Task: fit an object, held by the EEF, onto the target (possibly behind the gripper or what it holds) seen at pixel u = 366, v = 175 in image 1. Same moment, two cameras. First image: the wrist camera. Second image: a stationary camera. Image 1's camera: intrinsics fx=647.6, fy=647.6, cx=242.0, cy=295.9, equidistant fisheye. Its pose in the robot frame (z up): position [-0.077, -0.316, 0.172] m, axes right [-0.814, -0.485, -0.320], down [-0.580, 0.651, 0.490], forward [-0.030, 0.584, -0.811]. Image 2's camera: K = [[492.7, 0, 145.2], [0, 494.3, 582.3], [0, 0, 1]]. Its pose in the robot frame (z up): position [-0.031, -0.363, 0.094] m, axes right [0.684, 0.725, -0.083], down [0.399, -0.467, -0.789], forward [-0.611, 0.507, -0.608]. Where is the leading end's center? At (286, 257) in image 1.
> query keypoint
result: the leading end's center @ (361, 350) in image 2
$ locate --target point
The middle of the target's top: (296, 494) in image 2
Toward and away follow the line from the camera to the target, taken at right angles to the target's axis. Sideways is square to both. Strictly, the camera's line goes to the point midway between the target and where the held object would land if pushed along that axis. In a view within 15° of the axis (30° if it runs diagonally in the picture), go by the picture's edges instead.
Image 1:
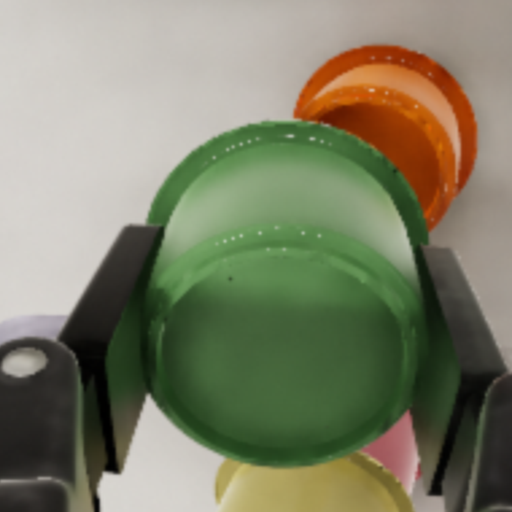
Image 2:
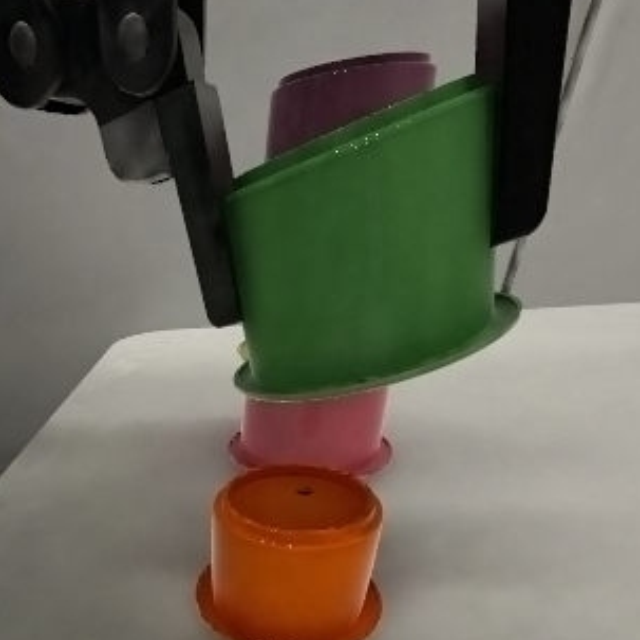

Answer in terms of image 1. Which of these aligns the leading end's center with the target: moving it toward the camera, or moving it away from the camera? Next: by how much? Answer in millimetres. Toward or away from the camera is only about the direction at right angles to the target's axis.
toward, 10.4 mm
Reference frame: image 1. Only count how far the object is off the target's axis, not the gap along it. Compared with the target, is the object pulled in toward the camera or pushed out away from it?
Pushed out
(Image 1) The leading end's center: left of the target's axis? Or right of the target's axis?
left
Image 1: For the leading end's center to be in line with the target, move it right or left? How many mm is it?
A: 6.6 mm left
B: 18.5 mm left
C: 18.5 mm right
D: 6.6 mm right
D
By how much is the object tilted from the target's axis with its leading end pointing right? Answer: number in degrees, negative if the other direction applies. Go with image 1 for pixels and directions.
-13
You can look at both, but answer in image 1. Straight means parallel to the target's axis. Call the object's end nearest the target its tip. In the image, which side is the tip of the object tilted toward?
Left
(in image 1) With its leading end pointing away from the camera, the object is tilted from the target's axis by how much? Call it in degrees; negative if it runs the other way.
7
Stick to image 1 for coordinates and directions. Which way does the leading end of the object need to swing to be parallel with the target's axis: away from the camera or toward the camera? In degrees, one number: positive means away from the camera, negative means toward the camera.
-7
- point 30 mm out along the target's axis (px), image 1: (341, 228)
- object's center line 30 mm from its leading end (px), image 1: (282, 344)
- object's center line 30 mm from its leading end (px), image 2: (347, 180)
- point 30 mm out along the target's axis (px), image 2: (311, 366)
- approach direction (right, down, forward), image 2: [0.08, 0.79, 0.61]
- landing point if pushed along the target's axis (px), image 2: (338, 483)
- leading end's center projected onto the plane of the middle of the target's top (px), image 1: (321, 198)
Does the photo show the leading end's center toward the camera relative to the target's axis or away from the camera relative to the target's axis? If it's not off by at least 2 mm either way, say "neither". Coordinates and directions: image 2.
away
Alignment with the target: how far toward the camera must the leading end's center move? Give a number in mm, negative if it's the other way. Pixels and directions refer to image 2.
7.7
